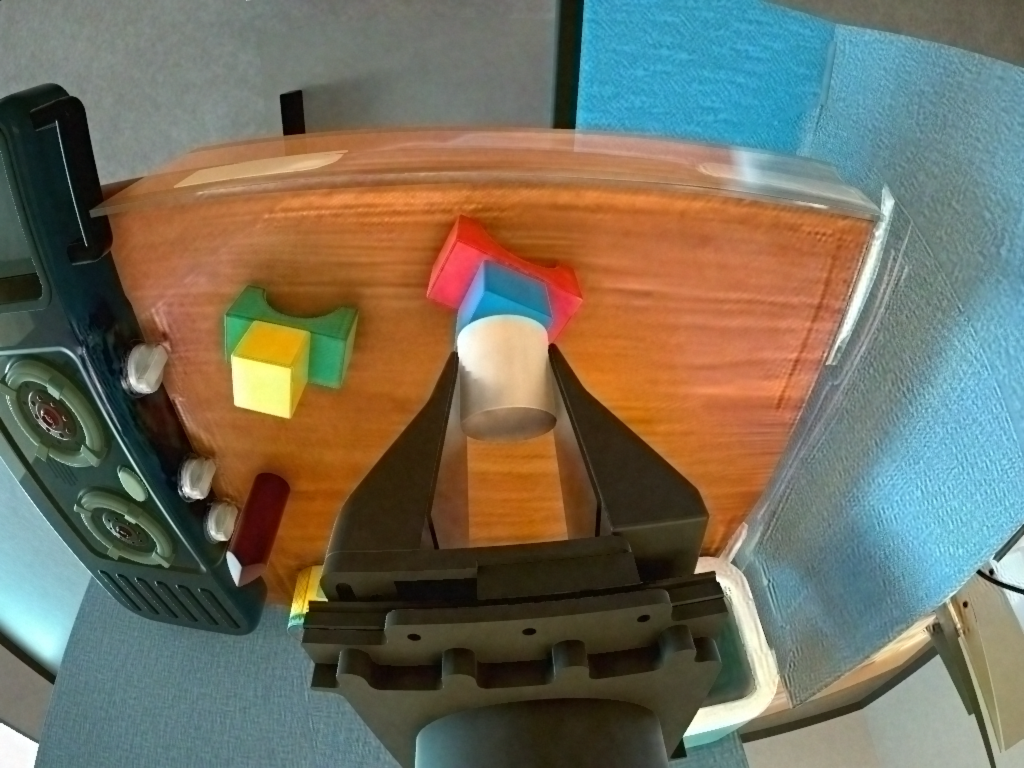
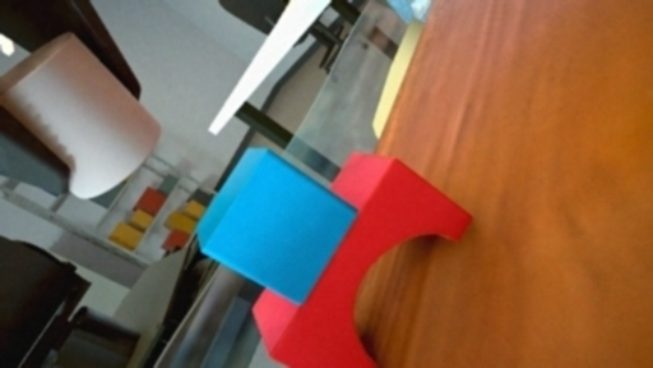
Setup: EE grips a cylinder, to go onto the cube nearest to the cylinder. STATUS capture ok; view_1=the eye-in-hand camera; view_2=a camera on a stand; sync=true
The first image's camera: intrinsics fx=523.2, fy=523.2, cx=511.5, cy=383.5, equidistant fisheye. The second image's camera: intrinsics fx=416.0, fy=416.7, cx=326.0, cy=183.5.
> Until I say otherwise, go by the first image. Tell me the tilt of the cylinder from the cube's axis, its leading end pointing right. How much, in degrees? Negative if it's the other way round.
-2

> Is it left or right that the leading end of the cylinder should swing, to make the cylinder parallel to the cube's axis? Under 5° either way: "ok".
ok

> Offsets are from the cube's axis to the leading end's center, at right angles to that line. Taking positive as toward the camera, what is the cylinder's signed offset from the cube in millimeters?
+16 mm

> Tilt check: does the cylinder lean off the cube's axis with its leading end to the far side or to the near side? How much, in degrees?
near side, 26°

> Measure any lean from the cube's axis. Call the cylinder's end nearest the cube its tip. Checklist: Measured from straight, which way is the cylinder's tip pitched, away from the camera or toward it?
The tip is pitched 26° toward the camera.
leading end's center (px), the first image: (502, 338)
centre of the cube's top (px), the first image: (503, 335)
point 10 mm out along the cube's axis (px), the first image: (503, 350)
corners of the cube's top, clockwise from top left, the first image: (484, 289), (555, 318), (519, 376), (452, 351)
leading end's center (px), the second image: (119, 158)
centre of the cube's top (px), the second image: (227, 192)
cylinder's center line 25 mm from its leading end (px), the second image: (39, 86)
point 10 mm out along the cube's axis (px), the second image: (194, 172)
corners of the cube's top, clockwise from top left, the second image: (248, 146), (269, 147), (200, 253), (194, 228)
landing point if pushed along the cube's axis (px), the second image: (207, 209)
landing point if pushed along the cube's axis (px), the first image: (500, 297)

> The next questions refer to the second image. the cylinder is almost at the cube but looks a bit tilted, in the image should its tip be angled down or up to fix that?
its tip should be angled up.
